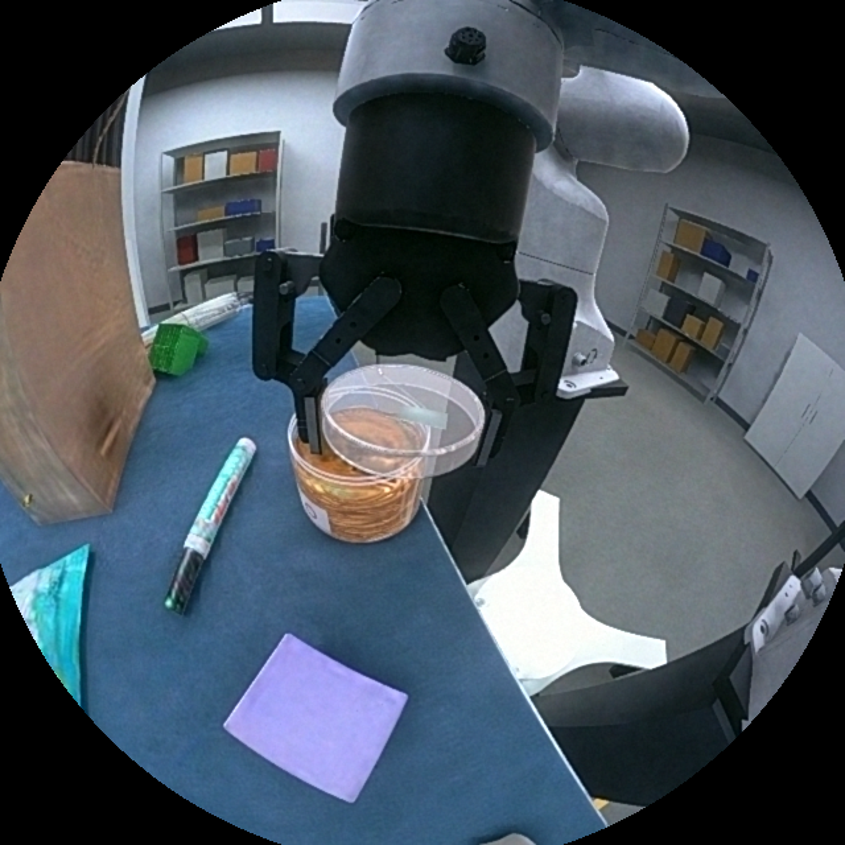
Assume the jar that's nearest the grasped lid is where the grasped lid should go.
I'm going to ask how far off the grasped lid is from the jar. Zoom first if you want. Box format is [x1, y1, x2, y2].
[210, 220, 630, 640]
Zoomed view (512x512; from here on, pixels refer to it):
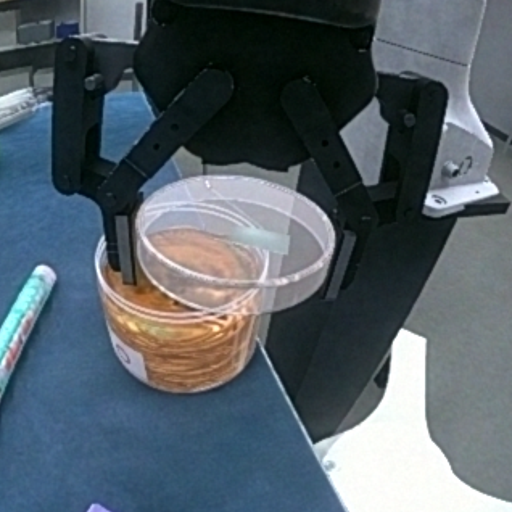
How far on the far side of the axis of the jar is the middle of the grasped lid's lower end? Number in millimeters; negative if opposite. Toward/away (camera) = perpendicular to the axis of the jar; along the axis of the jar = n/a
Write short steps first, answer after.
Lower end at [233, 246], jar at [181, 248]
Gap along the axis ≈ 7.3 mm
Pushed straight on, it lands at [232, 258]
Its miss has a component of 9.2 px closer to the camera
Scale that way ≈ 1.43 px/mm
Offset = 9.2 / 1.43 = 6.4 mm
Answer: -6.4
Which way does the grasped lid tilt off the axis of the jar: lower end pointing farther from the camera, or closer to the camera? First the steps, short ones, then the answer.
If it were straight, the grasped lid would be seen about 51° from end-on
It's seen about 54° from end-on
Its top leans 54 - 51 = 3° farther from the camera, so its lower end points closer to the camera
Answer: Closer
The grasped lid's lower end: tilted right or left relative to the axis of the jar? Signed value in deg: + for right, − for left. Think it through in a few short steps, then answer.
Lower end at [233, 246]
10 mm back along its center line: [236, 226]
If it were straight, that would be at [235, 227]
The difference has a component of 0.6 px right
At about 2.39 px/mm, that's 0.6 / 2.39 = 0.3 mm
Its top leans asin(0.3 / 10) = 2° that way, so its lower end points left
Answer: -2
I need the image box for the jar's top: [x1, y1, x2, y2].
[95, 201, 269, 314]
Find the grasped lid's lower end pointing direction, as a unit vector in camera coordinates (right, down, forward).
[-0.13, 0.81, 0.58]
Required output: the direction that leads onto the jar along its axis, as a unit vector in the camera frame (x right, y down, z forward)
[-0.11, 0.78, 0.62]
